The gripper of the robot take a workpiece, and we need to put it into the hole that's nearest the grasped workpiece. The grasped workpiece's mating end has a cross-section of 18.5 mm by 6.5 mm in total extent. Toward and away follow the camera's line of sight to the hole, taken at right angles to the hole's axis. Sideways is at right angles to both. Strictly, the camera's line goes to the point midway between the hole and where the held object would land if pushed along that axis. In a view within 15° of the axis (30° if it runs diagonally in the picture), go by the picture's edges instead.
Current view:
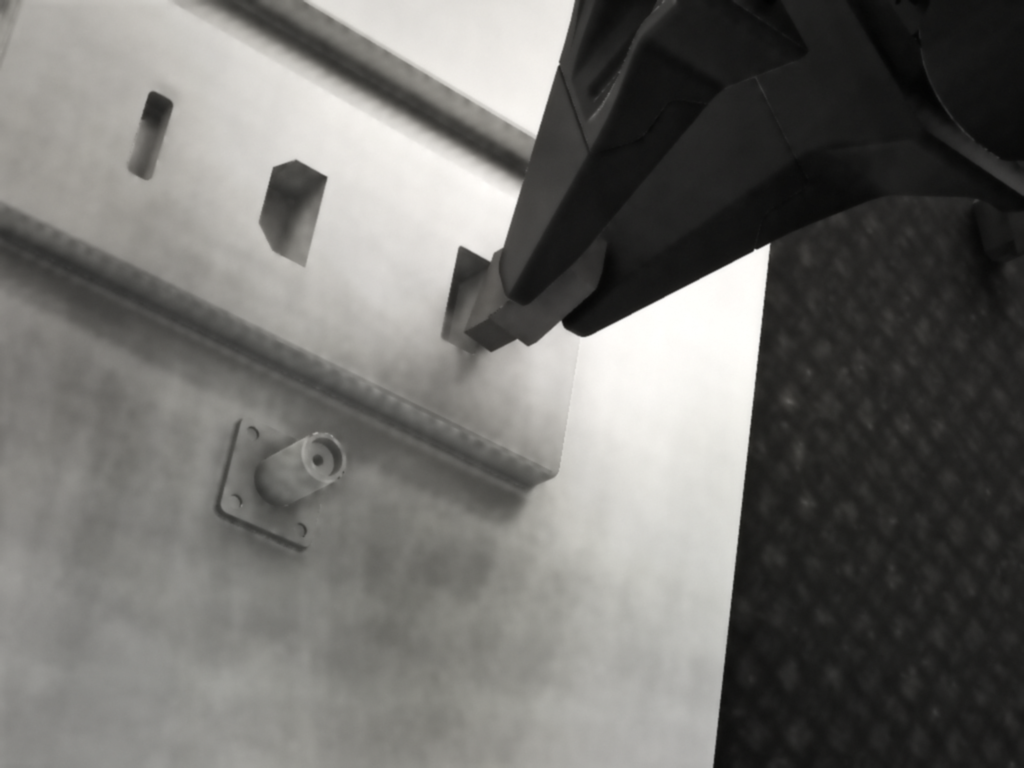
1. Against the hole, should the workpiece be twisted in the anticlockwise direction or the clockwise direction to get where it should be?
anticlockwise
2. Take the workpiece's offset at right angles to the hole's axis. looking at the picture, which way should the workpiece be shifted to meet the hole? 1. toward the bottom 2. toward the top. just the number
2
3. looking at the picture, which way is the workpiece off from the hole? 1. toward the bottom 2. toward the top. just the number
1
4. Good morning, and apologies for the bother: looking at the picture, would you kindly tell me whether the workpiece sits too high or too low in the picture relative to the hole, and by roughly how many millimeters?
Too low, by 2.6 mm
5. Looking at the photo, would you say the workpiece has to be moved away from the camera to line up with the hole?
No
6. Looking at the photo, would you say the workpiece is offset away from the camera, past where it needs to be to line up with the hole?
Yes
